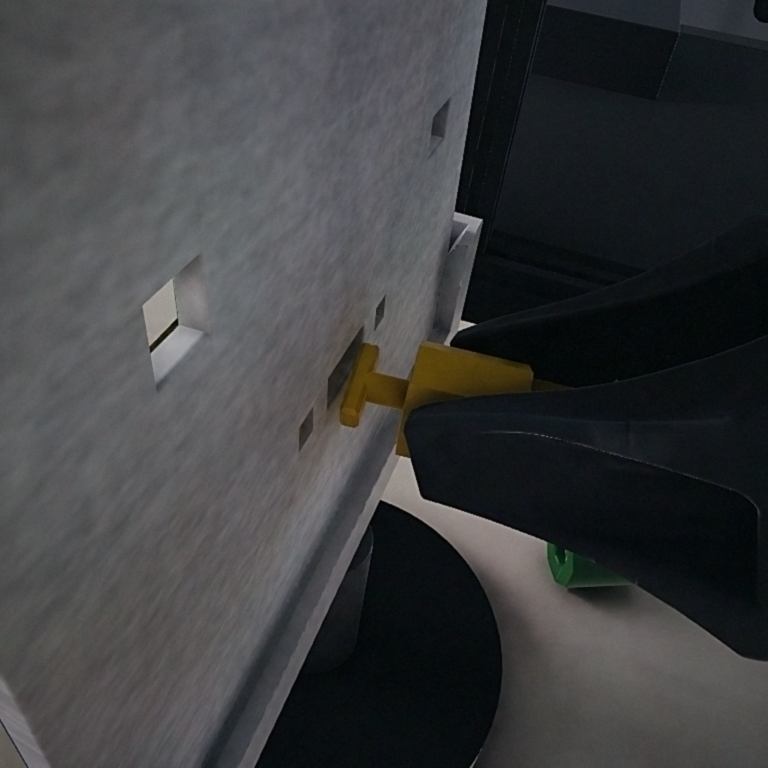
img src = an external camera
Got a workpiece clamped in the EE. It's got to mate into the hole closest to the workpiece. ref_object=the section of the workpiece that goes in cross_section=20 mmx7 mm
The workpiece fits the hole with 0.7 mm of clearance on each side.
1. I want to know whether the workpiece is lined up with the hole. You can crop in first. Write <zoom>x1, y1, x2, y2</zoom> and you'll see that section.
<zoom>260, 230, 490, 460</zoom>
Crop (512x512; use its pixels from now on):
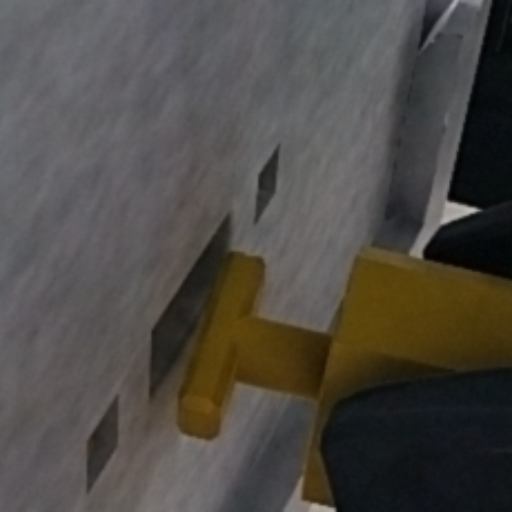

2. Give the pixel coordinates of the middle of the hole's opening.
(192, 301)

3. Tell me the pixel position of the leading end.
(201, 338)

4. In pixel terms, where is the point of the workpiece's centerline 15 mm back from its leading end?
(344, 373)

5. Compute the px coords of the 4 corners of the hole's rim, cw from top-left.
(231, 211), (226, 275), (151, 397), (154, 331)

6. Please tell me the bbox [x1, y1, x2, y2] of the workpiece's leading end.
[173, 242, 227, 437]

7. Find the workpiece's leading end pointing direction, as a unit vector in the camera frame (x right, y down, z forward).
[-0.97, -0.23, 0.08]

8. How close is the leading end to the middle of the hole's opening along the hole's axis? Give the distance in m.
0.0029 m

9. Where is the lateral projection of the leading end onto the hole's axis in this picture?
(218, 309)

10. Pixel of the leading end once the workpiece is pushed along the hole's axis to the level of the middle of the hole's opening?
(175, 330)

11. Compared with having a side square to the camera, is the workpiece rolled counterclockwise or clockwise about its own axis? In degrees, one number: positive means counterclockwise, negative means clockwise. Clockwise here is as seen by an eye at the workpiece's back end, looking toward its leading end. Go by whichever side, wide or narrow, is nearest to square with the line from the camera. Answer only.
-34

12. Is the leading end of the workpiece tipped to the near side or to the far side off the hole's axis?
Near side

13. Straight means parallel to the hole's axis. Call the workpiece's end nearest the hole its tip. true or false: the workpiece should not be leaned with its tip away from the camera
false

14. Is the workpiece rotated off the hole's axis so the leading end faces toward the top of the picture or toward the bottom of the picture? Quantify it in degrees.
Down, 3 degrees

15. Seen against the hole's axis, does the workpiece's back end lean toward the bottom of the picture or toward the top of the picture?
Up

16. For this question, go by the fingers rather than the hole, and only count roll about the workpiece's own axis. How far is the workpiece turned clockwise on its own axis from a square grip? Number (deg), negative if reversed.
-16

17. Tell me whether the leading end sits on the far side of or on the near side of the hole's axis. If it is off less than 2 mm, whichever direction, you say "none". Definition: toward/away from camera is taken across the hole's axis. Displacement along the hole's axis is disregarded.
Near side

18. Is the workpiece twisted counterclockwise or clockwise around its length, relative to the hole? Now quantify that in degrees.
Counterclockwise, 14 degrees

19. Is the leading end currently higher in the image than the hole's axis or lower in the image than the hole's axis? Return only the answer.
Lower

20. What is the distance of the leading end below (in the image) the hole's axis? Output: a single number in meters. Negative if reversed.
0.0034
